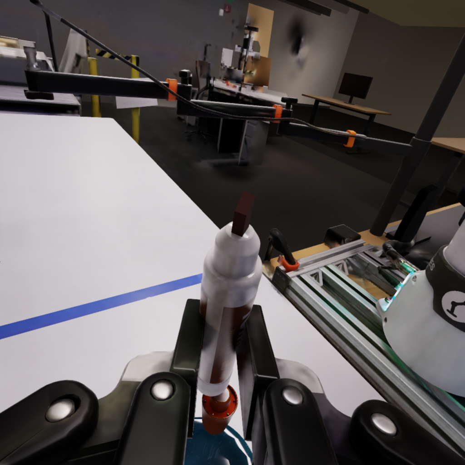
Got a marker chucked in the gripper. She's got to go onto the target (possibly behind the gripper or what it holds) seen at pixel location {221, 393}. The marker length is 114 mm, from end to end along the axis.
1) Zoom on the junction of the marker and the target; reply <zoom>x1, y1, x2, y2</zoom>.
<zoom>150, 300, 270, 420</zoom>
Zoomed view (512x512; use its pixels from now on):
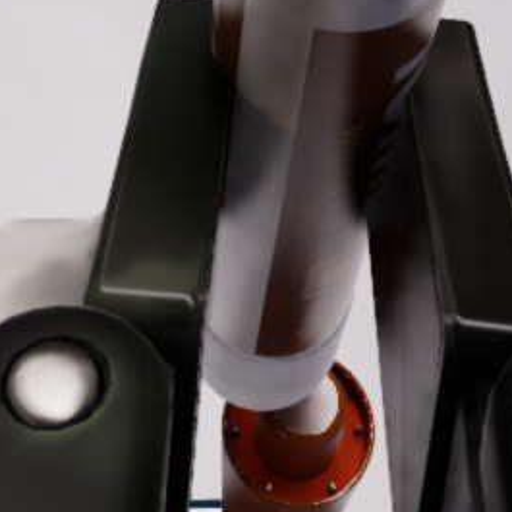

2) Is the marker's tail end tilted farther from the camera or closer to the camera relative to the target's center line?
Closer

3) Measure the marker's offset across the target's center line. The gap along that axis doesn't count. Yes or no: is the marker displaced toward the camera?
No

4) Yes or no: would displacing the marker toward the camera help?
Yes

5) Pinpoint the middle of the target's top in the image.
(305, 399)

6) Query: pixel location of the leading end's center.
(264, 327)

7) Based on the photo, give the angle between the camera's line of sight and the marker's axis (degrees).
19.0

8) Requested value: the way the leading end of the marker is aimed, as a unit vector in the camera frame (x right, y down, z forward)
[-0.12, 0.71, 0.69]

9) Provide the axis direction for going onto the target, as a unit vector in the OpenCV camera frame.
[-0.16, 0.84, 0.52]

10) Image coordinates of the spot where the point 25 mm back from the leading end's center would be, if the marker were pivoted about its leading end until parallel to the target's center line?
(291, 194)

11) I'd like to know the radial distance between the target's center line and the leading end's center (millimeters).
7.3
